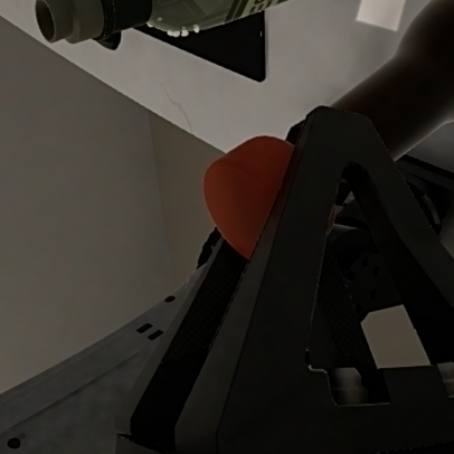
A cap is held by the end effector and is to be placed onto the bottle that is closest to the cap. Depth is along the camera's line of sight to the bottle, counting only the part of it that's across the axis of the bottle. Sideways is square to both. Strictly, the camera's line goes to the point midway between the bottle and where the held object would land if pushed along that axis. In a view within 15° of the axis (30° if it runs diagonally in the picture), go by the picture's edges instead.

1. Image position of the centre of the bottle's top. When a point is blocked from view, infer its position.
(315, 166)
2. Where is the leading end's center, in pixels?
(286, 188)
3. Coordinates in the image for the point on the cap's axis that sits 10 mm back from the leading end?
(258, 209)
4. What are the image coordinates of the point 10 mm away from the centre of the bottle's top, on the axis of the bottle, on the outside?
(291, 183)
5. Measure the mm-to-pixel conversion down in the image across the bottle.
3.7
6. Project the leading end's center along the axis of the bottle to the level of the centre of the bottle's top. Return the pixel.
(330, 157)
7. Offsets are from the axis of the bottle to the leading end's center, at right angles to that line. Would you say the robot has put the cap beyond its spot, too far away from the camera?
No
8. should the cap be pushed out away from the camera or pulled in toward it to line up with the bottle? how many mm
pushed out away from the camera, 6.8 mm
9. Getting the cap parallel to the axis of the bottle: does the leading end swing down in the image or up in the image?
Down
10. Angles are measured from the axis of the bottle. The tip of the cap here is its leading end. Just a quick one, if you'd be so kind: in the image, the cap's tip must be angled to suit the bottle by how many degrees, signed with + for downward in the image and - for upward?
+2°
